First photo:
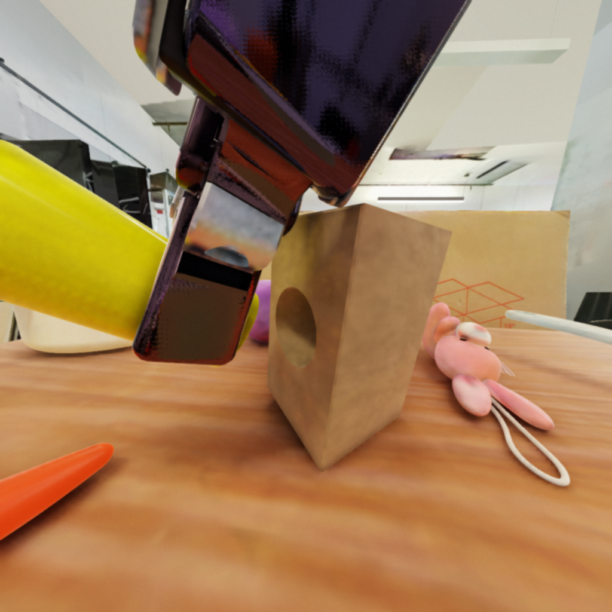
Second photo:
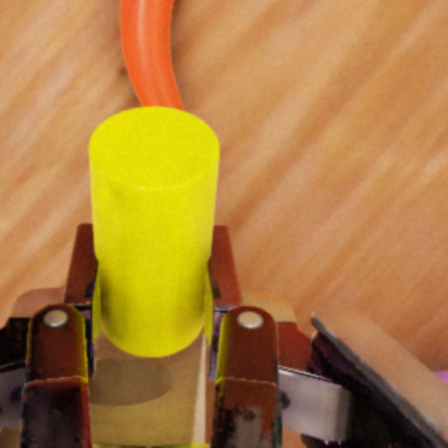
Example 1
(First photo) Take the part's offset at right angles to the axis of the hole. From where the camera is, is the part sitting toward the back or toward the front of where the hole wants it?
back
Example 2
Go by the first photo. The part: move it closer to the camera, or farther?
Closer
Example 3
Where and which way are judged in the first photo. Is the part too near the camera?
No
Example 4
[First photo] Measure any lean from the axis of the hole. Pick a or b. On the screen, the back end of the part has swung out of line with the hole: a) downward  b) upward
b
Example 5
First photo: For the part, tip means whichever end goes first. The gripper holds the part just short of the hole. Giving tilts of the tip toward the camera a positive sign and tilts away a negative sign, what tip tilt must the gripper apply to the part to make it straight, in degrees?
+12°
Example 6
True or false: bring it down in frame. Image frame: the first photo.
True
